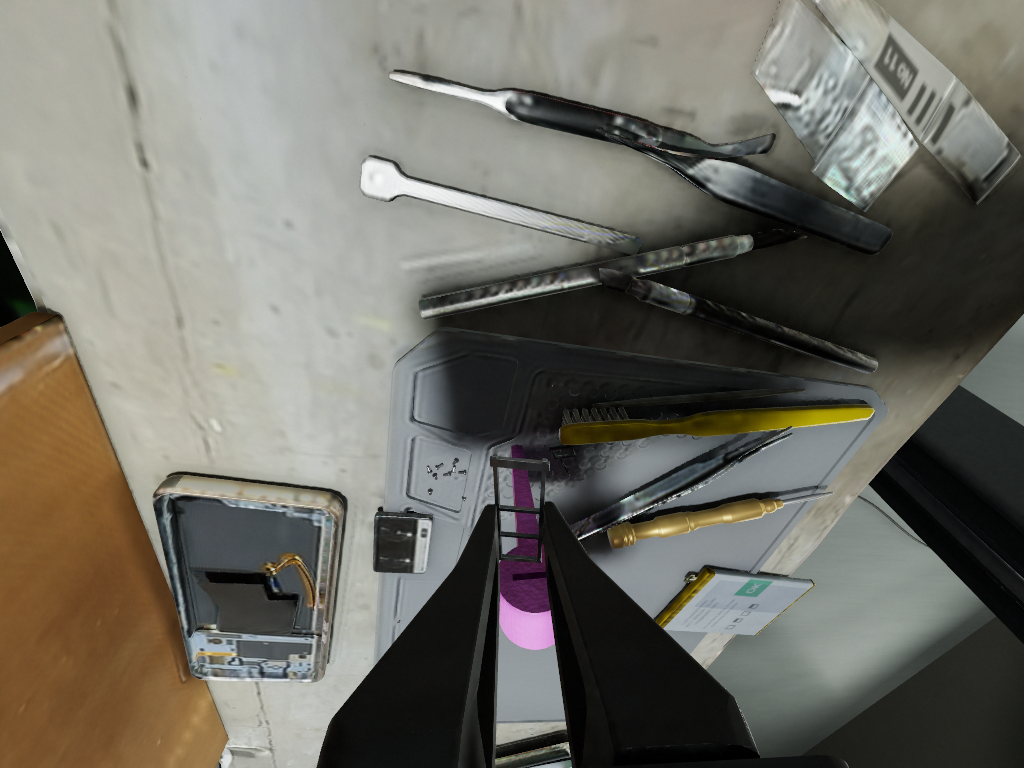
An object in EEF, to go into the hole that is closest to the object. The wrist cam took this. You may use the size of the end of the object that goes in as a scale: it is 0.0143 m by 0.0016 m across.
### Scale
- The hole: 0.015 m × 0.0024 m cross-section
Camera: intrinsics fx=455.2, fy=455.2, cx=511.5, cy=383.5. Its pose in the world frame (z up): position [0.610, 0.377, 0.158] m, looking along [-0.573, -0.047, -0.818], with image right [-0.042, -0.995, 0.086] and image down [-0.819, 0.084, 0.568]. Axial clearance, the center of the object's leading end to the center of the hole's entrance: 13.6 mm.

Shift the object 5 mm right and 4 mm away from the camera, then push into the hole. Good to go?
No. Tilt the object's rear end 5.0° towards the camera, pivoting on its leading end. Turn it 14.1° counterclockwise, as seen from its rear end. Then make that move, and push it straight in.
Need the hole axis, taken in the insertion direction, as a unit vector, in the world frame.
[-1.00, 0.02, 0.00]
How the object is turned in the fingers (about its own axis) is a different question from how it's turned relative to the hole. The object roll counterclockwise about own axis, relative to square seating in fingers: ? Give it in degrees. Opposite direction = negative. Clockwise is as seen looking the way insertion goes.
-11.1
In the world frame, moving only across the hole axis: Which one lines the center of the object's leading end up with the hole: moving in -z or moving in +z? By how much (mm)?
-z, 3 mm
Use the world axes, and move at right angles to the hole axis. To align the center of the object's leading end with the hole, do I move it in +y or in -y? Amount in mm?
-y, 5 mm
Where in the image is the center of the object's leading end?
(519, 561)
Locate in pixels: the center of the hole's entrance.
(534, 575)
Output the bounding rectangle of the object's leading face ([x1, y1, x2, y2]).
[497, 556, 541, 566]
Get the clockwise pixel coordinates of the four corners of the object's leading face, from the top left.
(498, 556), (541, 561), (541, 566), (497, 560)
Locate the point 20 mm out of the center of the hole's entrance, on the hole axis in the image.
(534, 539)
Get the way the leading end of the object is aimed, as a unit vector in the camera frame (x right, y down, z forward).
[0.01, 0.87, 0.50]
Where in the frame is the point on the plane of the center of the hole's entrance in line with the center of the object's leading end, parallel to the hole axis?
(520, 585)
